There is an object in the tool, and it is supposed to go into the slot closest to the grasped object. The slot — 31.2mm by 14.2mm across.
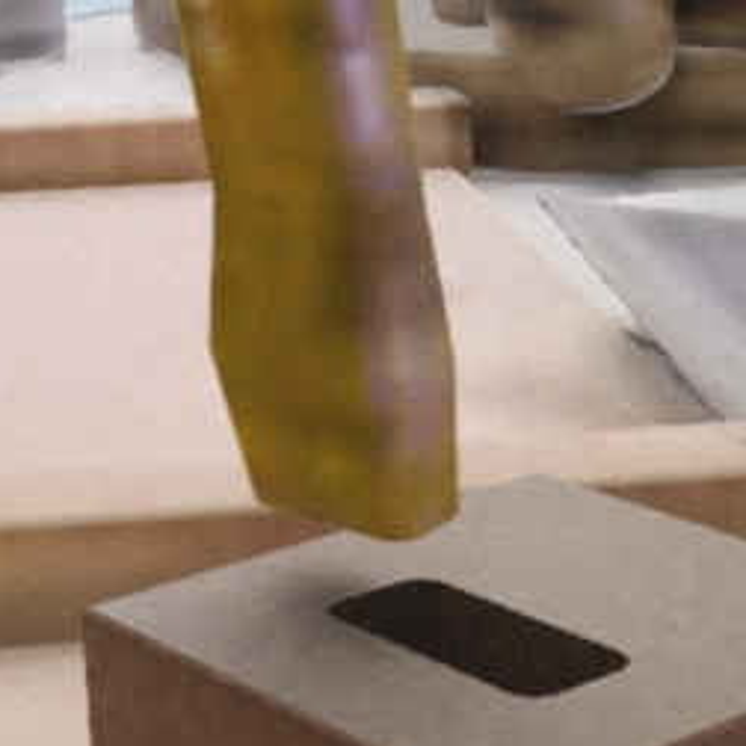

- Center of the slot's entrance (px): [474, 634]
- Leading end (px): [356, 514]
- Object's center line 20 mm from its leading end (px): [323, 329]
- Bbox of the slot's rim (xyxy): [314, 574, 644, 703]
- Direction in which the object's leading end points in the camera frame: [0.16, 0.88, 0.44]
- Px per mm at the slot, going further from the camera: 4.0
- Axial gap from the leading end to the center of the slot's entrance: 7.8 mm
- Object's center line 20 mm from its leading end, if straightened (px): [351, 319]
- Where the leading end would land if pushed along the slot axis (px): [358, 587]

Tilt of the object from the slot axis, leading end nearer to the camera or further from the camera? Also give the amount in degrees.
7 deg further

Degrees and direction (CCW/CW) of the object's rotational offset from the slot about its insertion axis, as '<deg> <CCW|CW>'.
7 CCW

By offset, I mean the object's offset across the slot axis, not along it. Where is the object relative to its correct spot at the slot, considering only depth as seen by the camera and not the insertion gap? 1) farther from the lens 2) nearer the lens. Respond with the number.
1

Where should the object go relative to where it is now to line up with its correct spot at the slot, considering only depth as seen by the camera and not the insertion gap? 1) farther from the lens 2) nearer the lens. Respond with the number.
2

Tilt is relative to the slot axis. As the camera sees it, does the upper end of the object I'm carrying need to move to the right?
Yes

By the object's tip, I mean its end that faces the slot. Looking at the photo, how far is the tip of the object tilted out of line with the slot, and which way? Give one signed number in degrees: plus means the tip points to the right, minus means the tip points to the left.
8°

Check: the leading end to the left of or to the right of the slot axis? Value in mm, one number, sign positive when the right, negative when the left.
-11.3

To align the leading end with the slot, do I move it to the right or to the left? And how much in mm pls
11.3 mm right
